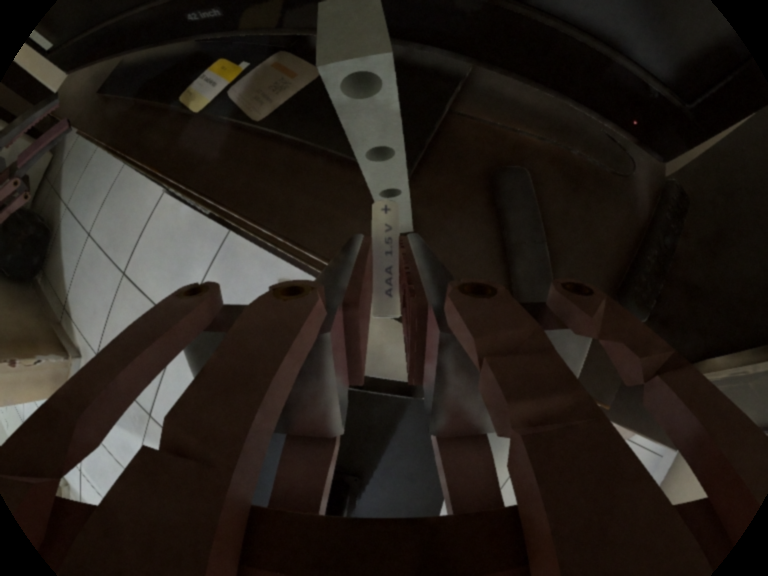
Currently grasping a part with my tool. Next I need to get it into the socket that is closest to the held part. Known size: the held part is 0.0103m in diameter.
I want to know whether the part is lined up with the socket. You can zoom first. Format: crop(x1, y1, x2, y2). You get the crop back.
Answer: crop(290, 90, 470, 270)
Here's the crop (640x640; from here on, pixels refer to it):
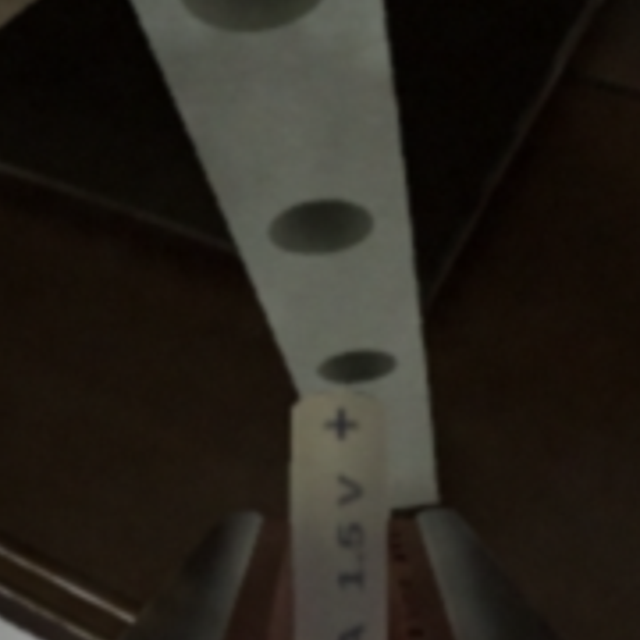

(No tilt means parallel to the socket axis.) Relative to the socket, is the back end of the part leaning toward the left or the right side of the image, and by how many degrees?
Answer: Toward the left side, 6 degrees

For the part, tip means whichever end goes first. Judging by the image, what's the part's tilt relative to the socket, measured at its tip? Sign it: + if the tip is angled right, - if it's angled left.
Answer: 6°

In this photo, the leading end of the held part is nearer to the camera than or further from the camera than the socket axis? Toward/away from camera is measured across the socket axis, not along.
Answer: further

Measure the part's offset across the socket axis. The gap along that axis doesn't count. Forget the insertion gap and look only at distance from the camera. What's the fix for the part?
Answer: Move it toward the camera.
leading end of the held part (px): (339, 398)
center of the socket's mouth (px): (320, 228)
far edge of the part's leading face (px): (341, 416)
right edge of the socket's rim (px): (374, 222)
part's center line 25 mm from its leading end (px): (340, 621)
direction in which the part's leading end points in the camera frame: [0.00, -0.99, 0.13]

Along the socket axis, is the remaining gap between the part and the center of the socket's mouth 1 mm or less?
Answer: no
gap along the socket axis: 20.5 mm
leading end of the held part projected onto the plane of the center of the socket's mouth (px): (320, 239)
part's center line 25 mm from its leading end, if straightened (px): (365, 621)
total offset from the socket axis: 2.5 mm
